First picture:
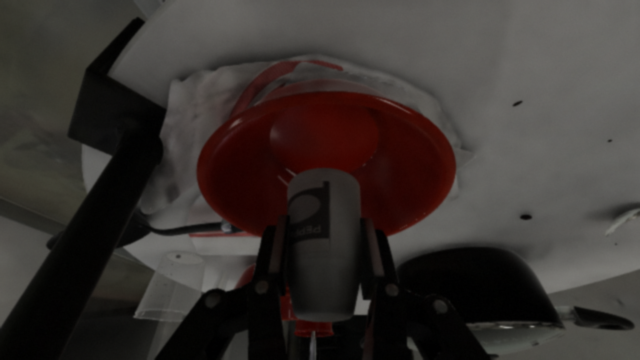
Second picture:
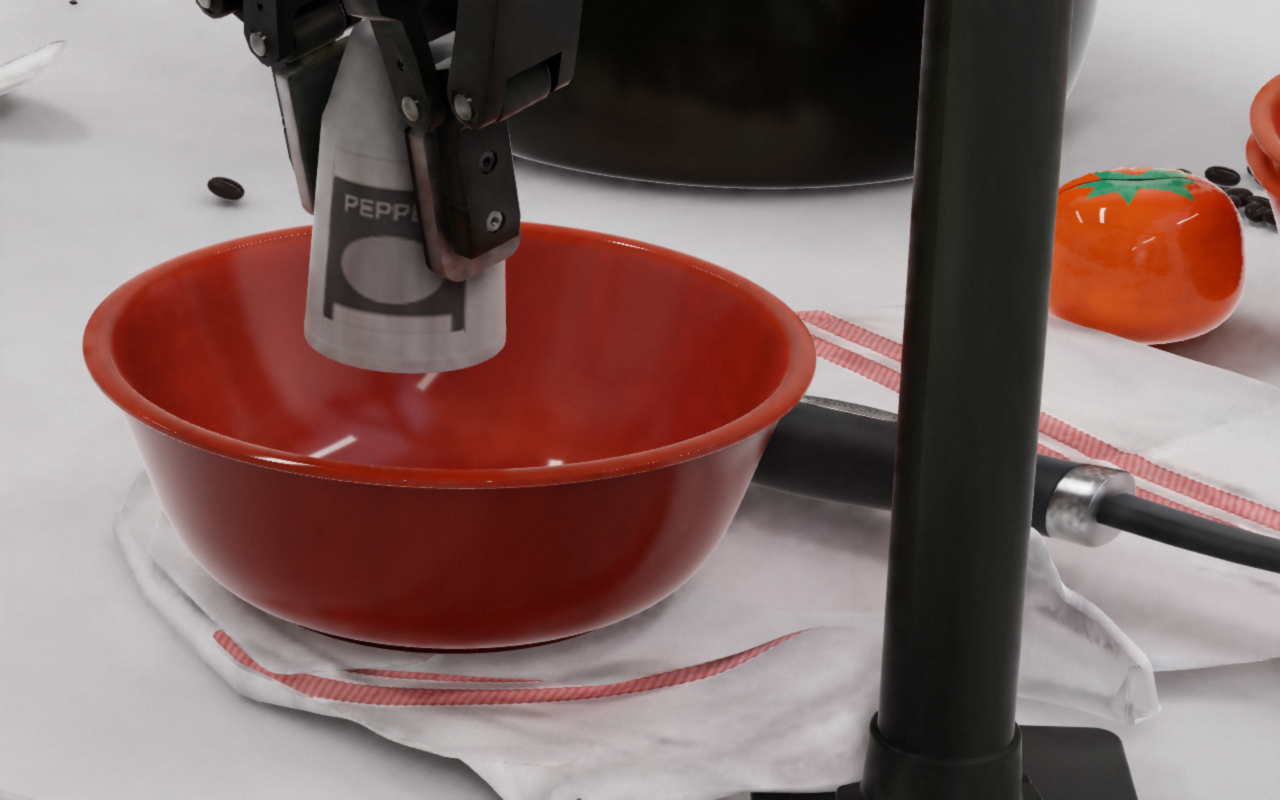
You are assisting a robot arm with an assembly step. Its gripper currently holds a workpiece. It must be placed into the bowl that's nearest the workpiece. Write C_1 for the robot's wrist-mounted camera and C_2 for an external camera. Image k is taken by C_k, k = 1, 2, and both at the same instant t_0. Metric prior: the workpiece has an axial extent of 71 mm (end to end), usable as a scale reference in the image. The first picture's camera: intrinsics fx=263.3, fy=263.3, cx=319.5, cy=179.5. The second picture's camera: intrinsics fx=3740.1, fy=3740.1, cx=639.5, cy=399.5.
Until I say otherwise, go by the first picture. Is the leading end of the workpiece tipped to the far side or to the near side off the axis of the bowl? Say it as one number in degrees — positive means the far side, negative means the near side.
-1

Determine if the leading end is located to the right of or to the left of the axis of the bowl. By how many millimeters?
left, 1.1 mm

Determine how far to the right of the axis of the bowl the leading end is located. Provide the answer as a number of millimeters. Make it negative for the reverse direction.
-1.1

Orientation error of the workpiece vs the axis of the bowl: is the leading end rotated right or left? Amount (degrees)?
right, 1 deg

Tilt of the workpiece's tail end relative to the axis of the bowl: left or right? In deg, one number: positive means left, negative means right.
1

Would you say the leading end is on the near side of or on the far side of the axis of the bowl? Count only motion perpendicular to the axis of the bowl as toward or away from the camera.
near side

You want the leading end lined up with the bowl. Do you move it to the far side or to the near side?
far side

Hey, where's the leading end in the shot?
[323, 190]

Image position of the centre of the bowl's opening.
[325, 198]

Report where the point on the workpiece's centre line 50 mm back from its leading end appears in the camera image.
[323, 271]

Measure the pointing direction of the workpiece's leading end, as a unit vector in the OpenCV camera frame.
[0.01, -0.80, 0.60]

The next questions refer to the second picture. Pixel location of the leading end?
[405, 336]

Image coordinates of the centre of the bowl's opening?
[451, 335]

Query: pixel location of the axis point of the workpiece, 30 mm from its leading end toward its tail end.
[409, 208]

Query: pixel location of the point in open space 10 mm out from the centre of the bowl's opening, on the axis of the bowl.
[452, 293]

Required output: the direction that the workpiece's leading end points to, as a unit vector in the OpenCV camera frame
[-0.06, 0.92, 0.38]

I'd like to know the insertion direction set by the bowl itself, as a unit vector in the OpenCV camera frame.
[-0.04, 0.93, 0.38]

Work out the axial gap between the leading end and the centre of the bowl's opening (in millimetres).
3.9 mm

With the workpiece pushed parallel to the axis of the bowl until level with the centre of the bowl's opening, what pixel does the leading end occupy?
[404, 353]

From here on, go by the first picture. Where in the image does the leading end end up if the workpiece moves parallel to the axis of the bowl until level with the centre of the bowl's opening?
[323, 185]

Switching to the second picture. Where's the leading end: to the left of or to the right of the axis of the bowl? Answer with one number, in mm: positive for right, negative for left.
-10.3

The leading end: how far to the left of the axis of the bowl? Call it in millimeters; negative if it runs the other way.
10.3
